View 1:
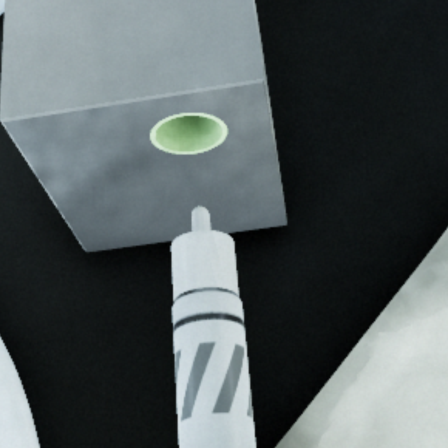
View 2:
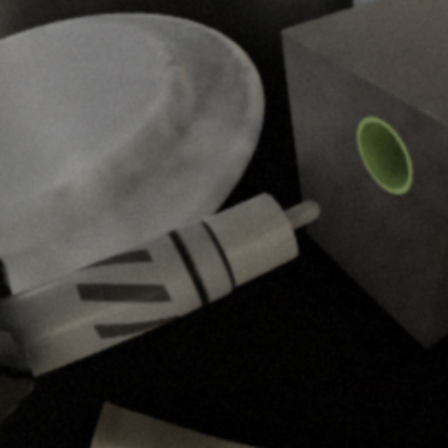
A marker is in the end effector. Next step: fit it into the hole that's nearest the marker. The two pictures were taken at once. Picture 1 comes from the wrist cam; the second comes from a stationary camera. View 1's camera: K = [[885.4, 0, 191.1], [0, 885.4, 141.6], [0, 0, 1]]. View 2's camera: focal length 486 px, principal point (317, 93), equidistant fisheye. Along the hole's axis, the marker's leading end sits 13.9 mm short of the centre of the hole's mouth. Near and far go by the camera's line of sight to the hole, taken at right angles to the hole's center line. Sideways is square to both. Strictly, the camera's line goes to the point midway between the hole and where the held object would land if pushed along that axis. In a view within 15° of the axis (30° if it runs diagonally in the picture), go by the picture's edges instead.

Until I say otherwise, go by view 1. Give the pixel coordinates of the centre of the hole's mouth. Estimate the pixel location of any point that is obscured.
(188, 134)

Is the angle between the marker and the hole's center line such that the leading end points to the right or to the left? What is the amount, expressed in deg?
0.7° right

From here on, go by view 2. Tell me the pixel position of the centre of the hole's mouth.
(383, 156)

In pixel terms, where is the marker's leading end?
(318, 206)

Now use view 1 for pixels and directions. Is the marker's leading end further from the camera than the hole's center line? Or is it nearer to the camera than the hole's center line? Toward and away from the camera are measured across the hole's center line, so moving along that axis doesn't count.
further

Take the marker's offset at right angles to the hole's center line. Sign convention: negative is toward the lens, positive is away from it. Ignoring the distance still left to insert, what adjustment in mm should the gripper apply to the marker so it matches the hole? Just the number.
-2.8

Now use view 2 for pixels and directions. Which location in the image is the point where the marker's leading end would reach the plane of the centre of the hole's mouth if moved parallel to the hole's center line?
(385, 170)

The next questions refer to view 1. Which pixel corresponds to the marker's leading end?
(200, 207)

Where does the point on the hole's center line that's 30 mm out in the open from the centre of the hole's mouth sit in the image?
(201, 286)

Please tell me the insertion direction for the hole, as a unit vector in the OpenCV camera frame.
[-0.07, -0.85, 0.52]

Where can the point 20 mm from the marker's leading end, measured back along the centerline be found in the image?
(207, 313)

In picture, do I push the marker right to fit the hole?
No

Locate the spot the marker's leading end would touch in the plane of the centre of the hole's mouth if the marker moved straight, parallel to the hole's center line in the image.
(194, 141)

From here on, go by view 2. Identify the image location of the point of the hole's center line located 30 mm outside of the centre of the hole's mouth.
(223, 236)

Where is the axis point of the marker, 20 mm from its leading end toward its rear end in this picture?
(204, 260)

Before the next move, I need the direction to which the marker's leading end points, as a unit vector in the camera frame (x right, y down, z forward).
[0.83, -0.32, 0.45]

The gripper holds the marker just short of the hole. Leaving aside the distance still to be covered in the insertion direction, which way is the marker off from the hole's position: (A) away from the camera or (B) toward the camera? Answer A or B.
A

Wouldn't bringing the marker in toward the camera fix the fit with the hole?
Yes

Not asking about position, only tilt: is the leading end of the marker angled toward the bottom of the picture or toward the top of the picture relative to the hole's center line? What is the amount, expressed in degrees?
1.1° down

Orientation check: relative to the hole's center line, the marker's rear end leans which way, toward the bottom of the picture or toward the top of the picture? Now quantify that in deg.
1.1° up
